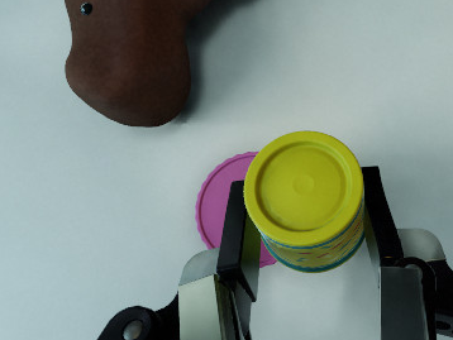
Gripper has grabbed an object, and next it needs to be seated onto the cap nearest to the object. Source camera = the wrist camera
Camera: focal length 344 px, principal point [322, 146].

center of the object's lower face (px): [314, 216]
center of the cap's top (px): [254, 208]
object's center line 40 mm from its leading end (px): [305, 189]
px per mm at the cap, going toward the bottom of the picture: 2.2
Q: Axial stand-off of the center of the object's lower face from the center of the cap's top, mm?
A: Hard to tell when looking along the axis: about 0 to 17 mm. A look from the side would settle it.
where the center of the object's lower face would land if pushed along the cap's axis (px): [313, 215]
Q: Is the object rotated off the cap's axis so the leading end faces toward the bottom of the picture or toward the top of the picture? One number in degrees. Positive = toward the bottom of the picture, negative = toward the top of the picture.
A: 14
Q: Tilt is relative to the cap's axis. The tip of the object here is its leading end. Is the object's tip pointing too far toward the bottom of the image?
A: Yes
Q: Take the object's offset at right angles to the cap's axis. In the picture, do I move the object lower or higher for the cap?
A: Move it higher in the picture.
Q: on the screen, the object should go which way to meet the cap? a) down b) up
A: b
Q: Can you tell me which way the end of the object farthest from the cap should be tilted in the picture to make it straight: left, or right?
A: Right
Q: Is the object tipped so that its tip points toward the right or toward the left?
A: Its tip points toward the right.
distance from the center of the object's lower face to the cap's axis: 27.1 mm
